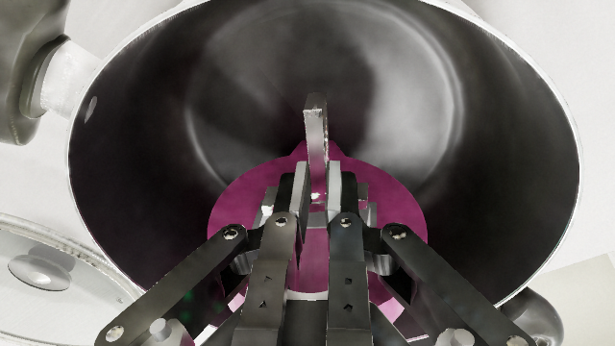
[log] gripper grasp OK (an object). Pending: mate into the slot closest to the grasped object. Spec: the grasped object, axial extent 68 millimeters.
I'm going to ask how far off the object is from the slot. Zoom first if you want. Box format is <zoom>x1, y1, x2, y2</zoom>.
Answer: <zoom>190, 20, 440, 270</zoom>
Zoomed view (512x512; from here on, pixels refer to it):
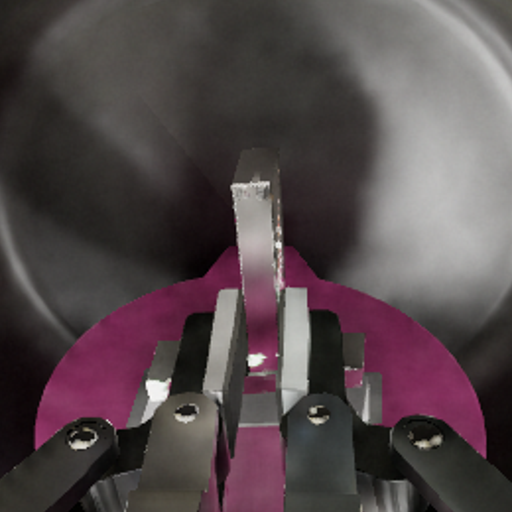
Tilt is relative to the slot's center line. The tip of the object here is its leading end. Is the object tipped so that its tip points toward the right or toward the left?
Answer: Its tip points toward the right.
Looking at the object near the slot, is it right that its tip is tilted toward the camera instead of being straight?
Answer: No
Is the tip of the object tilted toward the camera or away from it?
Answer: away
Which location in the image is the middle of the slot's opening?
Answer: (259, 399)
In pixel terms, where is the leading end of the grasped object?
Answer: (259, 376)
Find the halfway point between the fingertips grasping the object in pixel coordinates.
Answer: (263, 314)
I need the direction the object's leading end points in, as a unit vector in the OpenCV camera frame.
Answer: [0.09, 0.70, 0.71]
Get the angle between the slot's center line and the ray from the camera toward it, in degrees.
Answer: 44 degrees
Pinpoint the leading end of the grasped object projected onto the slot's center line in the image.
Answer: (259, 377)
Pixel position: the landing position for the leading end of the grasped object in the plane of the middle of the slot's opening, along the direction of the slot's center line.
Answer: (258, 399)
